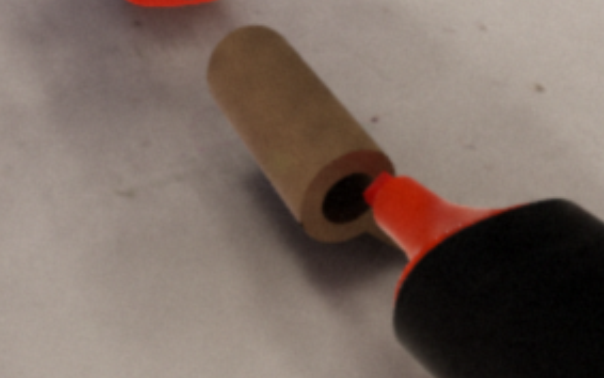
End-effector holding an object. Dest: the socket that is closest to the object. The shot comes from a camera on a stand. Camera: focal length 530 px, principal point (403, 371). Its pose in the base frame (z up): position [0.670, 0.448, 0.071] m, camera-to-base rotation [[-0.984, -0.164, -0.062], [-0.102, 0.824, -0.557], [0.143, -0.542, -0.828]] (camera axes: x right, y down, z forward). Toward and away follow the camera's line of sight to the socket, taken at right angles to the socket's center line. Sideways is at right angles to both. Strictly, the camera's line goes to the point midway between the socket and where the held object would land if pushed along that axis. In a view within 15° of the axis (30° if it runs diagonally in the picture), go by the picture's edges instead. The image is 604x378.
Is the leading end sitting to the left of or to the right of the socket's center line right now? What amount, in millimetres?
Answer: 4.0 mm right

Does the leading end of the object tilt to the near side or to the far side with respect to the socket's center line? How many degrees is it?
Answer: 11° to the far side

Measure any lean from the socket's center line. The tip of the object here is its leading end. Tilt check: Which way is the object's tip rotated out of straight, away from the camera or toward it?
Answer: The tip is rotated 11° away from the camera.

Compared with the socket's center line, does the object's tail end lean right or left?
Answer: right

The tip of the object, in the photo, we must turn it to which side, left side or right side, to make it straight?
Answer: right

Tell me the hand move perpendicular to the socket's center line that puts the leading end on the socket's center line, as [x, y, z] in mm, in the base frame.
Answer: [2.6, 2.0, -2.3]

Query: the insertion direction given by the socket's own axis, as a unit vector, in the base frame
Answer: [0.62, -0.79, 0.00]

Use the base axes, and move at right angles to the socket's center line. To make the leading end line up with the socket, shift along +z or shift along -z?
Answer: -z

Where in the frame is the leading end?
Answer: (372, 184)

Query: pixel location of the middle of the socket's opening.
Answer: (350, 199)

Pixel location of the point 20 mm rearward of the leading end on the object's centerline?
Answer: (454, 247)

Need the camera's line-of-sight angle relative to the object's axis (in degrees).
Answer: 39

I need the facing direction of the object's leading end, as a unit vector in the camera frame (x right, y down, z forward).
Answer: [-0.54, -0.60, 0.58]

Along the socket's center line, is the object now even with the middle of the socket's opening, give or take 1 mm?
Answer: yes

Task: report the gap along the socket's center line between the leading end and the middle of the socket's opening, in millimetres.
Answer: 0.7

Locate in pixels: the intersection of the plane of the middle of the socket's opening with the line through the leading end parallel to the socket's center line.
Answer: (370, 181)
